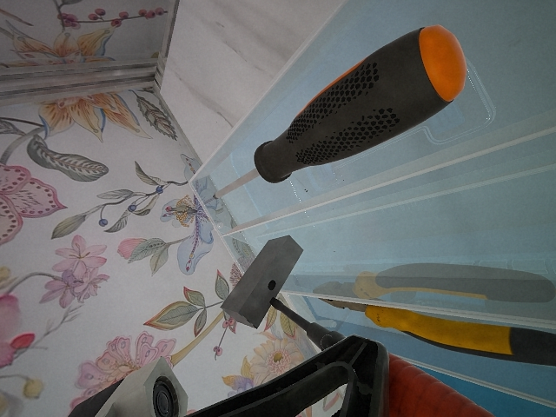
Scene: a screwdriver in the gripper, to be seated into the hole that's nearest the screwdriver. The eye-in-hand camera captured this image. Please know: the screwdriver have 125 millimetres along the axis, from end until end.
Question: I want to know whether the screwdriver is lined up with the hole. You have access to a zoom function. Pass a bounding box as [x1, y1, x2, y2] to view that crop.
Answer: [230, 260, 330, 360]
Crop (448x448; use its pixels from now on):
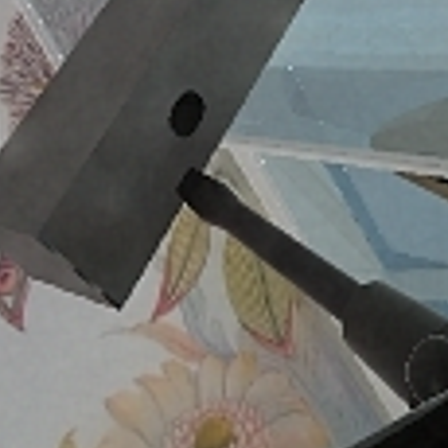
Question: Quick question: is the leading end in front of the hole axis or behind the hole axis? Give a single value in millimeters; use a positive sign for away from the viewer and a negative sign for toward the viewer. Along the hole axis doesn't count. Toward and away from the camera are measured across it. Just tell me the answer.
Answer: -0.8
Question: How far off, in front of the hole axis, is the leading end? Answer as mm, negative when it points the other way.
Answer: 0.8
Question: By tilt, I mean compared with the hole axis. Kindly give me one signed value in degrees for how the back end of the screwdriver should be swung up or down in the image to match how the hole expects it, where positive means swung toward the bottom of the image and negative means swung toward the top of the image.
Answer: -12.3°
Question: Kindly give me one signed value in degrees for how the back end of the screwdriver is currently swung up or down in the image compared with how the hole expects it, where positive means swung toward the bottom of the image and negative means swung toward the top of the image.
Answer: +12.3°
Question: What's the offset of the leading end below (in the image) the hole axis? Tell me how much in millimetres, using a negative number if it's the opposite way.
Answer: 9.3
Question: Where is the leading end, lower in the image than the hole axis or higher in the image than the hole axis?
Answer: Lower
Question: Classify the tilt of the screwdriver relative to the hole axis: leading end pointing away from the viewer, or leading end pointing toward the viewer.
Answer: Away
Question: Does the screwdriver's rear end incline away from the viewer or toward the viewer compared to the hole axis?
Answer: Toward
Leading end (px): [183, 179]
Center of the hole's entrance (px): [187, 113]
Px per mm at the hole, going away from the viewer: 5.6
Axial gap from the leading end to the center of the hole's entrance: 2.1 mm
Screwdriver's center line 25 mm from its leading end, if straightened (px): [286, 194]
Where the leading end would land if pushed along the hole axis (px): [176, 178]
